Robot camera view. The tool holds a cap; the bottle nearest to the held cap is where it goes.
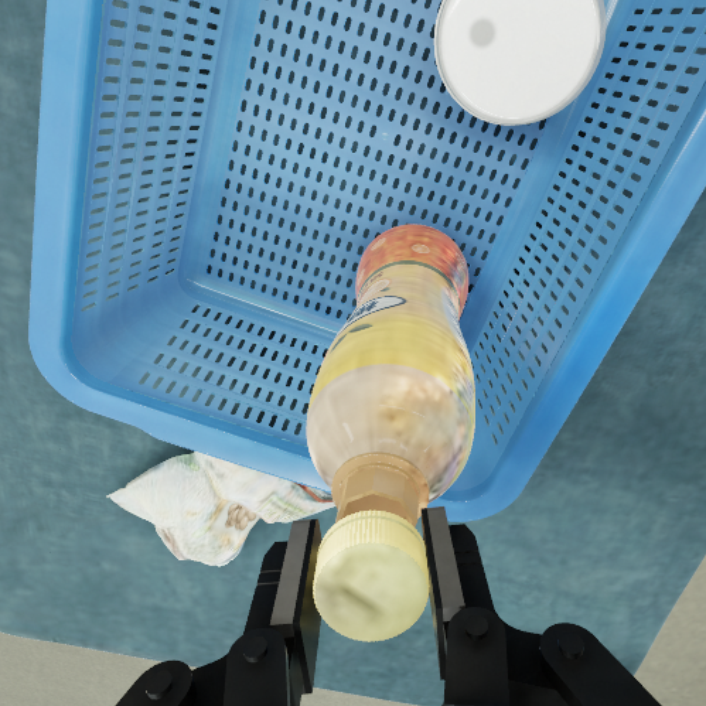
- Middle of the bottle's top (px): (375, 522)
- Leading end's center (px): (372, 559)
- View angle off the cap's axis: 34.6°
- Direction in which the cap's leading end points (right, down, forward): [-0.04, -0.20, 0.98]
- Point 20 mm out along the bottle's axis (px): (368, 577)
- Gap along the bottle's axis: 16 mm
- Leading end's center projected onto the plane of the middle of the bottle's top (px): (377, 517)
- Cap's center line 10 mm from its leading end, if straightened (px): (368, 590)

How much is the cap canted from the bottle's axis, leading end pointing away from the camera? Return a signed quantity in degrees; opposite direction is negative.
14.4

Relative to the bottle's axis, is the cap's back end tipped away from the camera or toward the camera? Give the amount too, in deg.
Toward, 14.4°

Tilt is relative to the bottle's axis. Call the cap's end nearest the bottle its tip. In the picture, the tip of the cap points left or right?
left

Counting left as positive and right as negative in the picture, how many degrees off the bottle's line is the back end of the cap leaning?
-4.1°

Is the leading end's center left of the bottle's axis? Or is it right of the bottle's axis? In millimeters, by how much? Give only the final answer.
0 mm
